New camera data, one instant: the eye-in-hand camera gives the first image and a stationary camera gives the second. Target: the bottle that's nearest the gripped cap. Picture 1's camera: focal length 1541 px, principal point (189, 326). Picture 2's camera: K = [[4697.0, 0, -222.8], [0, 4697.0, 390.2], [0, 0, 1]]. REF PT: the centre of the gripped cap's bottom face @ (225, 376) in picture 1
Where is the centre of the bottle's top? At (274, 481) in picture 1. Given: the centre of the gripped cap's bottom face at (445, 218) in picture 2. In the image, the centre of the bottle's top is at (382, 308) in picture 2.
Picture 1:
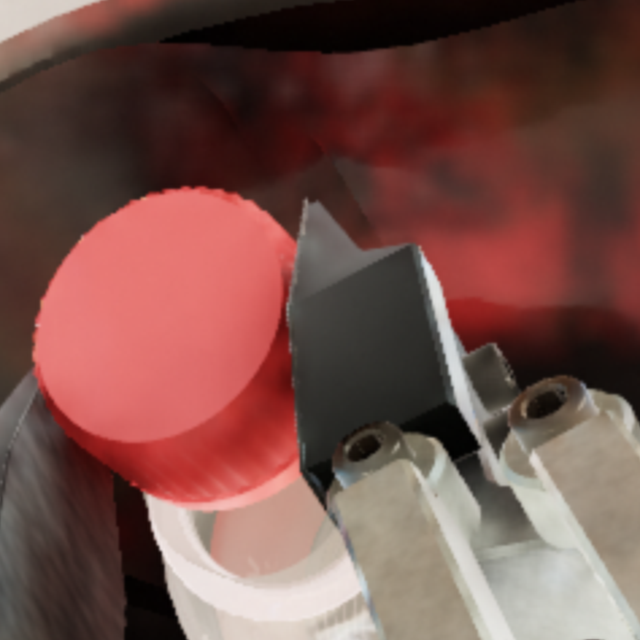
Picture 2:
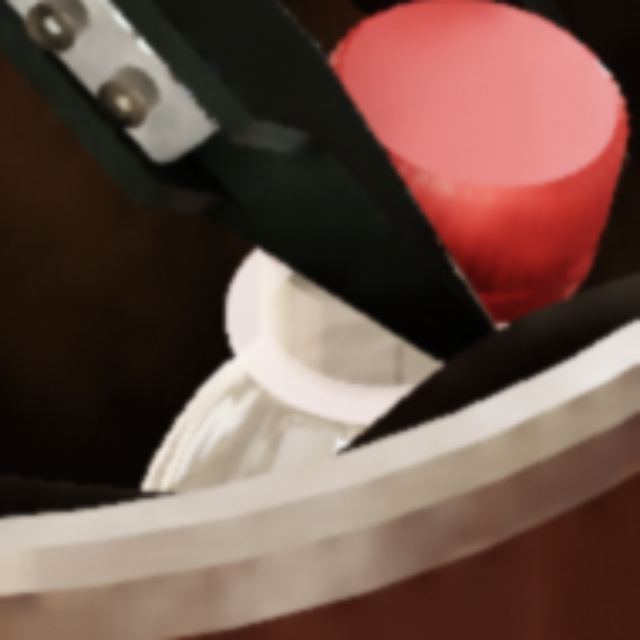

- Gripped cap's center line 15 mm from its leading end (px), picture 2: (474, 109)
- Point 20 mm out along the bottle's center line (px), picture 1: (220, 447)
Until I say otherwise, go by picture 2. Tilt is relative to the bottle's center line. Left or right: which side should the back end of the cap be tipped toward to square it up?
Left
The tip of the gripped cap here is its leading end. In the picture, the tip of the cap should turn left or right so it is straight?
right
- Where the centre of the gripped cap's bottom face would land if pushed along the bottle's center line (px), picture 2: (440, 347)
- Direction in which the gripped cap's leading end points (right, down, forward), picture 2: [-0.09, 0.69, 0.72]
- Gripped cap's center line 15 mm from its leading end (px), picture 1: (166, 323)
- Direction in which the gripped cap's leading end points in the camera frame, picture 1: [0.42, 0.39, 0.82]
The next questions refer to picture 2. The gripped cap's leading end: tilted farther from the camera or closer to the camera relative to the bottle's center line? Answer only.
Farther
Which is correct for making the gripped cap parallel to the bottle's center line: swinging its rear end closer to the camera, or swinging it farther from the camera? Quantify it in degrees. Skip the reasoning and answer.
Farther, 2 degrees
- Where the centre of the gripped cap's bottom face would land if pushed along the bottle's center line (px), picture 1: (272, 412)
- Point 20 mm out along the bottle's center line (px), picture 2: (386, 161)
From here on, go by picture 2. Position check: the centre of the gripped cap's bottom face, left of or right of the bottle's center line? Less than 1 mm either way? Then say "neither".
Right
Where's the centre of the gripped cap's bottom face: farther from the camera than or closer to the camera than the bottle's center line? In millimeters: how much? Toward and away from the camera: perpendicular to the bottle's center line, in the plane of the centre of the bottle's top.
Closer, 6 mm
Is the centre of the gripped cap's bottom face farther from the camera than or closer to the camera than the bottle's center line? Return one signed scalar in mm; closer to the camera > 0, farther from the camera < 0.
+6
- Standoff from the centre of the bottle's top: 18 mm
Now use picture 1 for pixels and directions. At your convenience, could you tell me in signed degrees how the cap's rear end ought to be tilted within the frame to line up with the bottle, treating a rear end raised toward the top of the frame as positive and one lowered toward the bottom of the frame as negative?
-8°
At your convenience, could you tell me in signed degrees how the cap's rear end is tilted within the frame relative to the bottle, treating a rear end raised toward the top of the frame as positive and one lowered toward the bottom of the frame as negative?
+8°
